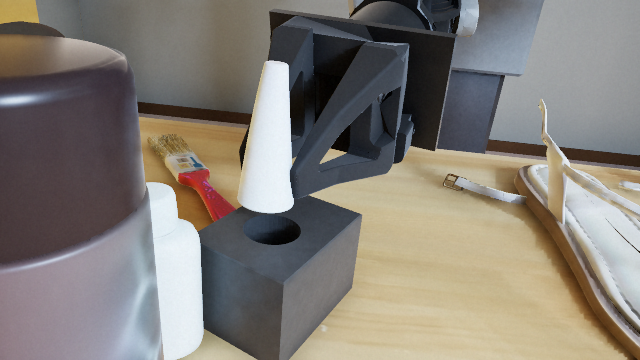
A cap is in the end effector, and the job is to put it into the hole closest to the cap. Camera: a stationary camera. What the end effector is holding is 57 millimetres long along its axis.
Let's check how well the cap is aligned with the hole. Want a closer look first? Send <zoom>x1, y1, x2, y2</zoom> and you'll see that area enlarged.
<zoom>120, 0, 440, 320</zoom>
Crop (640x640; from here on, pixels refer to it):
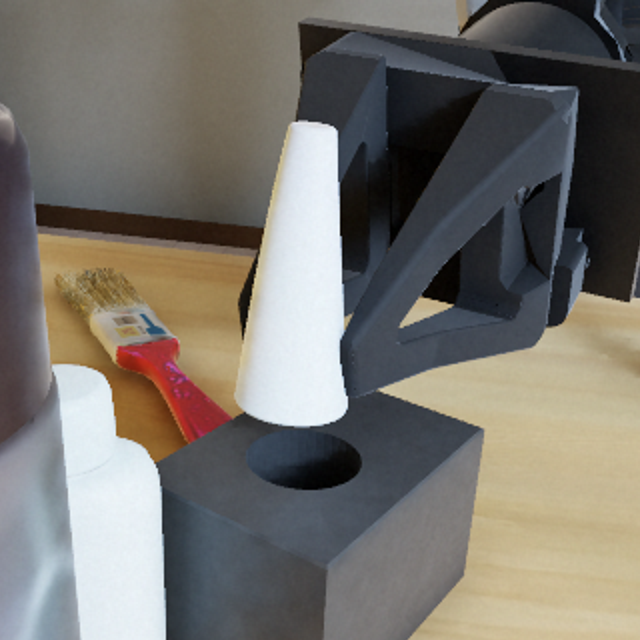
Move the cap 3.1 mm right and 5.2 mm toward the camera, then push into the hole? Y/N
No. Swing the cap's tail end 2.2° left and 4.0° toward the camera, pivoting on its bottom. Then make that move, and push it straight in.
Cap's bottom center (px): (291, 404)
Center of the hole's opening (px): (303, 458)
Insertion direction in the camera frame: [-0.08, 0.90, 0.43]
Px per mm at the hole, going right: 4.9
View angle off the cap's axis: 65.4°
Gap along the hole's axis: 9.8 mm
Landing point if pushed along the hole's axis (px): (289, 444)
